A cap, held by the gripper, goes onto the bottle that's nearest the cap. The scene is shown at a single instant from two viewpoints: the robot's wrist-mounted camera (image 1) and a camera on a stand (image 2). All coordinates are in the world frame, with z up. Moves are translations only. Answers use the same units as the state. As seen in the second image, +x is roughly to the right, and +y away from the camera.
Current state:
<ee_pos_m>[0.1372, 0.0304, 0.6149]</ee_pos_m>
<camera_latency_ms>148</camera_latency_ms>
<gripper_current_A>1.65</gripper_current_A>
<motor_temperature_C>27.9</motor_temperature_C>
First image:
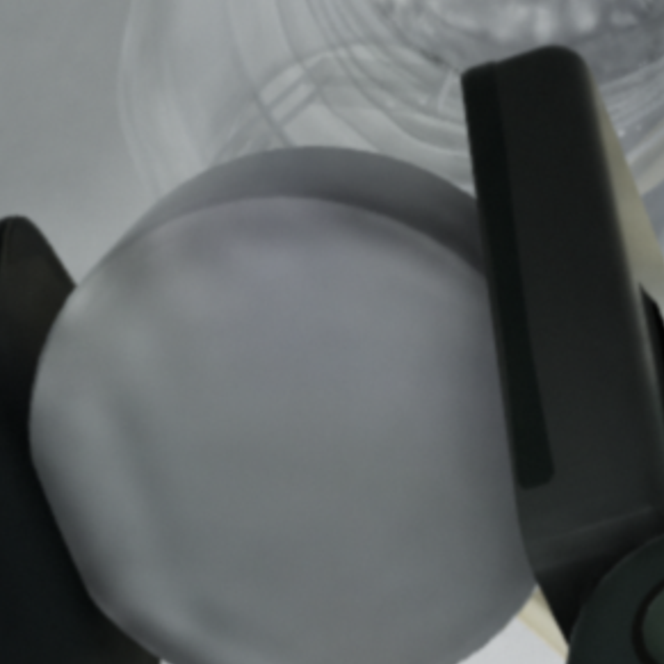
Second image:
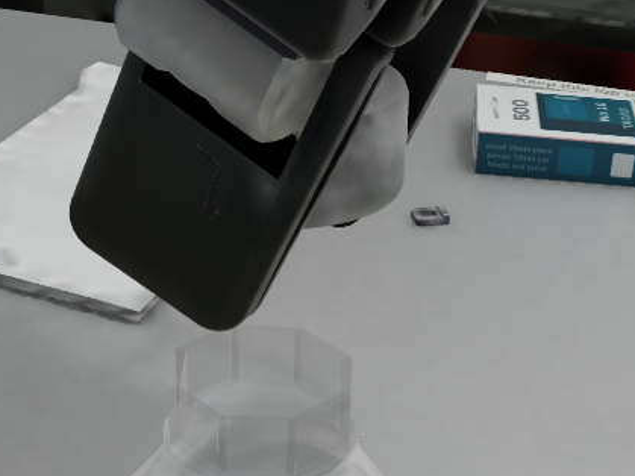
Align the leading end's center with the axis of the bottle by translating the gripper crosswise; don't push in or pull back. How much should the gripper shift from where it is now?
[-0.0014, -0.0012, 0.0000]

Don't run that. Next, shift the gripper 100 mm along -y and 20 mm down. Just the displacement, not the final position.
[0.0000, -0.1000, -0.0200]
